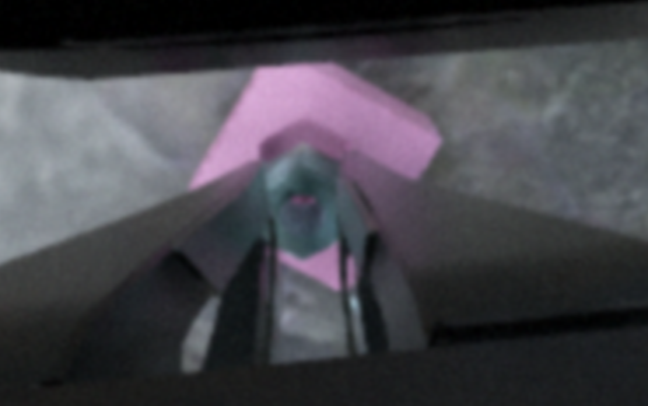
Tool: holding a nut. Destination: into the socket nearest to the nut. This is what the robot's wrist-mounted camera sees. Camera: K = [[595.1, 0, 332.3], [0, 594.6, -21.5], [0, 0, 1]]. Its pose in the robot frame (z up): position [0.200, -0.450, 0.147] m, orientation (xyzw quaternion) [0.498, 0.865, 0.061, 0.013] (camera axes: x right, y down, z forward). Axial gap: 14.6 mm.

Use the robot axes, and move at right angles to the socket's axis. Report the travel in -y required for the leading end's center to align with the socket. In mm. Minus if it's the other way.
-1.5

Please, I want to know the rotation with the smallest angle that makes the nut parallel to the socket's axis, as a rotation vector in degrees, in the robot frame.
[1, -3, 0]

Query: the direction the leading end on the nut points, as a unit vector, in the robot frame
[-0.05, -0.01, -1.00]

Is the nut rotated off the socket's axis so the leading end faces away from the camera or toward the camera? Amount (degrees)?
2.6 degrees toward

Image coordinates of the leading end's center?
[303, 185]

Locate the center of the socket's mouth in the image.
[304, 168]

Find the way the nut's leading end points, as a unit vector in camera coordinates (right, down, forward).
[-0.03, -0.16, 0.99]

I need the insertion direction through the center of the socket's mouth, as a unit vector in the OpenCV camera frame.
[-0.04, -0.12, 0.99]

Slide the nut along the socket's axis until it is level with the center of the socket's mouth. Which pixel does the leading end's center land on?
[304, 154]
